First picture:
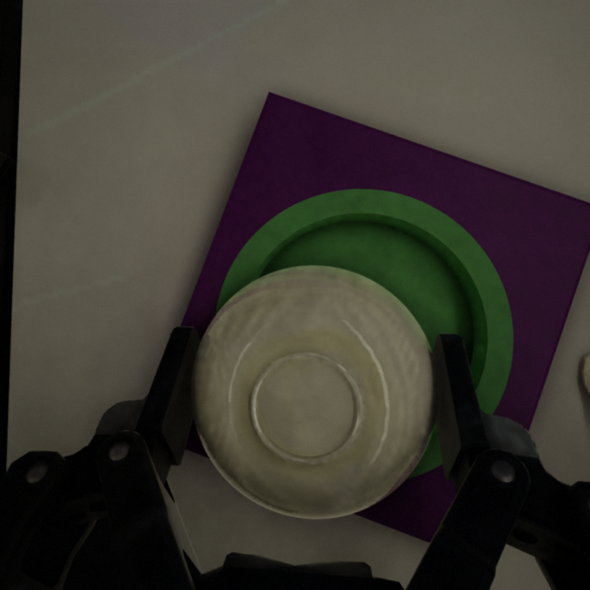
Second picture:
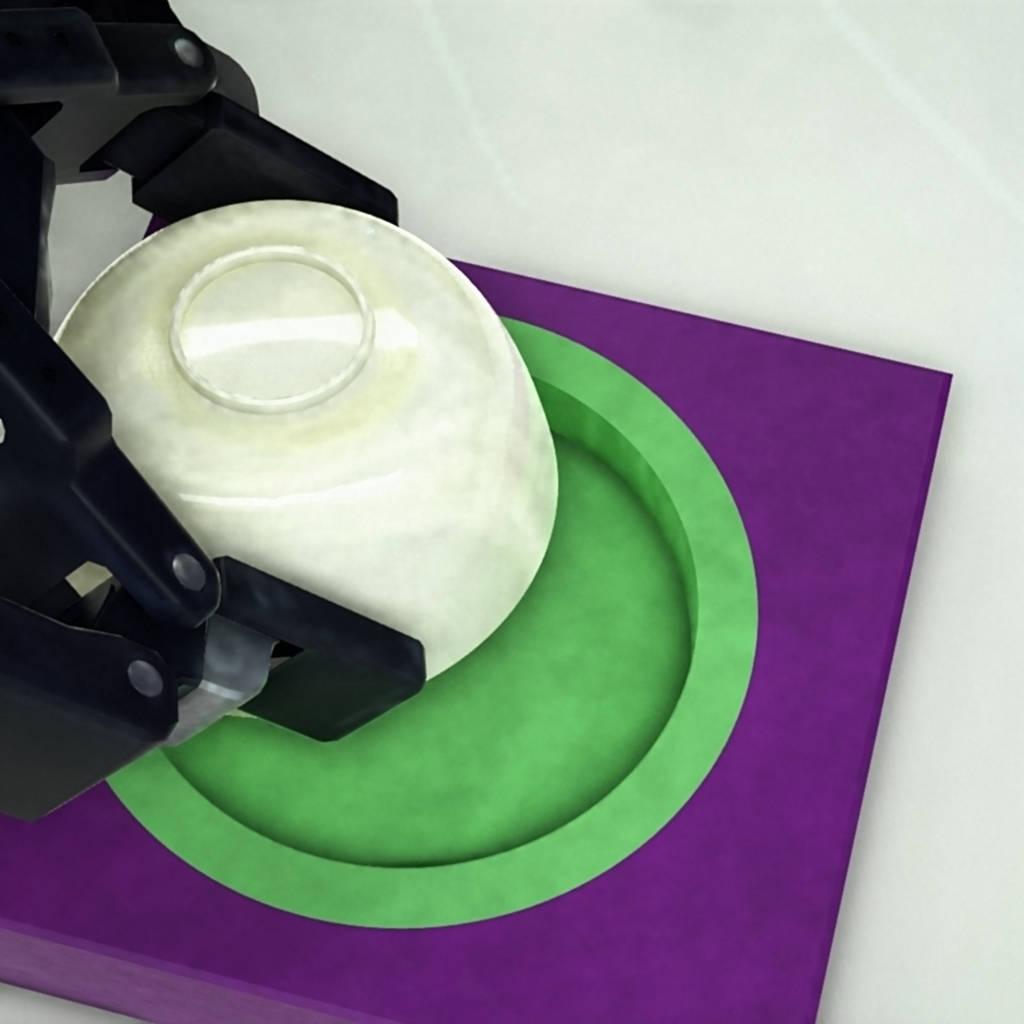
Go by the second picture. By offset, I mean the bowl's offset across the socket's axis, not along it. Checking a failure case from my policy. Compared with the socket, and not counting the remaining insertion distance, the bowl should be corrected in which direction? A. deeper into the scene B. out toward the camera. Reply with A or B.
B
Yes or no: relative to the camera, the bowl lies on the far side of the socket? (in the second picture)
Yes
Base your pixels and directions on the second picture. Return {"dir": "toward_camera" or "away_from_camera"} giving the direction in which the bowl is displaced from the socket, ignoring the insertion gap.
{"dir": "away_from_camera"}
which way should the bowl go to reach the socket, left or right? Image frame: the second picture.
right
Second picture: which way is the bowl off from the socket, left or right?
left
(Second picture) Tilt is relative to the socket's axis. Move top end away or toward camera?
toward
